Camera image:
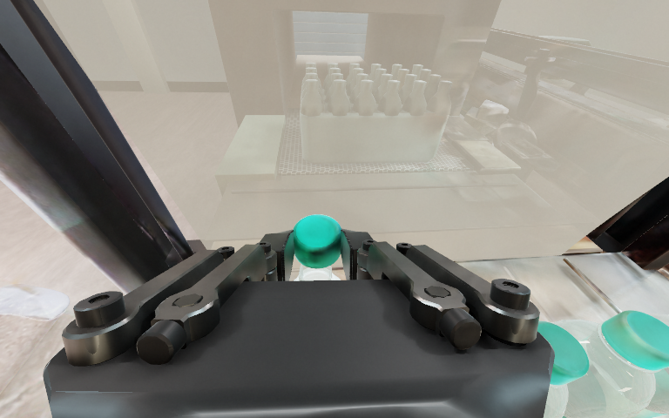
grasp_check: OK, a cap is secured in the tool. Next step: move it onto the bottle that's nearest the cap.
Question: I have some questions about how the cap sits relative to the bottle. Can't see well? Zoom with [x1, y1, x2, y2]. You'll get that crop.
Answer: [280, 210, 390, 320]
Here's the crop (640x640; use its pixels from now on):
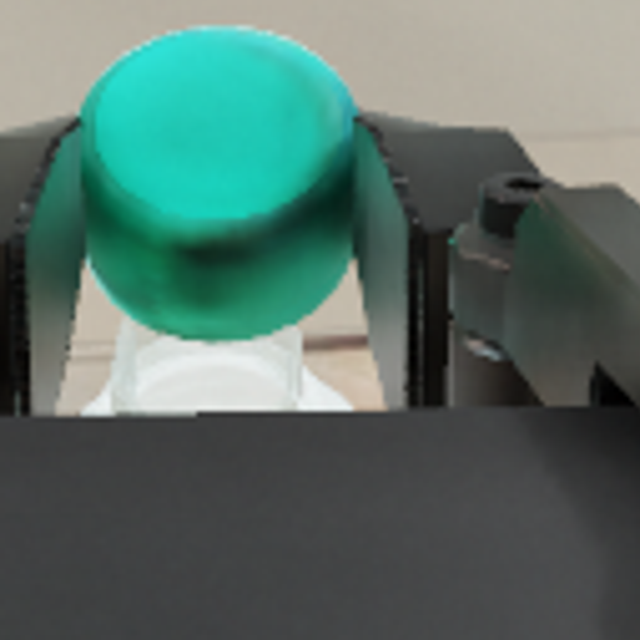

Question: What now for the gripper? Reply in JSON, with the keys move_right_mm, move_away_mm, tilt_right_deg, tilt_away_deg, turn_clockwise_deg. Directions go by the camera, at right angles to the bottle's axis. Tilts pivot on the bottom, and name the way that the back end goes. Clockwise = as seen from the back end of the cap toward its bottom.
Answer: {"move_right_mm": -2.0, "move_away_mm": 2.8, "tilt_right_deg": 0, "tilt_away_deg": 2, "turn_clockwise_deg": 0}
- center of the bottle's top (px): x=207, y=358
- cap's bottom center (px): x=220, y=226
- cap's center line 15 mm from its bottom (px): x=219, y=137
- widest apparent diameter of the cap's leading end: 275 px
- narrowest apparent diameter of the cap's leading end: 221 px
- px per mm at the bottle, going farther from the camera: 6.7
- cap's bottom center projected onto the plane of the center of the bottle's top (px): x=224, y=377
